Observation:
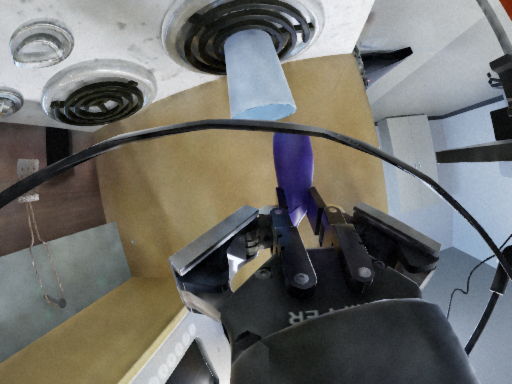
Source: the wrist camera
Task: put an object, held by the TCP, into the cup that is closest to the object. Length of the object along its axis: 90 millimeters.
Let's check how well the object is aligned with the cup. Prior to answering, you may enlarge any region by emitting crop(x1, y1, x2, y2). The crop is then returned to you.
crop(210, 70, 380, 240)
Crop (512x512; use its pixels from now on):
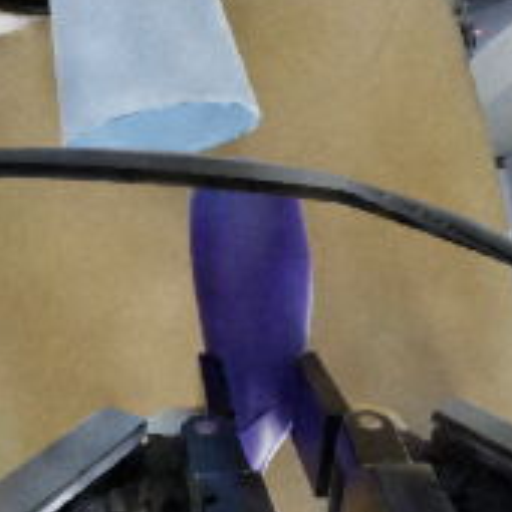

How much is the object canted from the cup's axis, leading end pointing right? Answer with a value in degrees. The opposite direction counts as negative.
+6

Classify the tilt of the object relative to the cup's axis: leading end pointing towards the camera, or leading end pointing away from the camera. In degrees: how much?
4° away

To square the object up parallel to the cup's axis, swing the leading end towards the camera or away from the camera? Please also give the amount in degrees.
4° towards
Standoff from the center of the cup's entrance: 5.2 mm
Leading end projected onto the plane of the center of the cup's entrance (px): (234, 141)
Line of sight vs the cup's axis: 74°

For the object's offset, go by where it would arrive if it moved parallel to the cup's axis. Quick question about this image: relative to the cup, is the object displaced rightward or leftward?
It's displaced rightward.

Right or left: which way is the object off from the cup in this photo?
It's off to the right.
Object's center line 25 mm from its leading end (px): (247, 250)
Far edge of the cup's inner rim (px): (171, 157)
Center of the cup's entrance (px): (162, 136)

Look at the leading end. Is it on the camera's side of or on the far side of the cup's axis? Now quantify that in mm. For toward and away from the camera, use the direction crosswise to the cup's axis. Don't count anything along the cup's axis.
Hard to tell from this view: probably between 9.0 mm to the far side and 21.0 mm to the far side. A closer look or another angle would help.
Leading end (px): (238, 159)
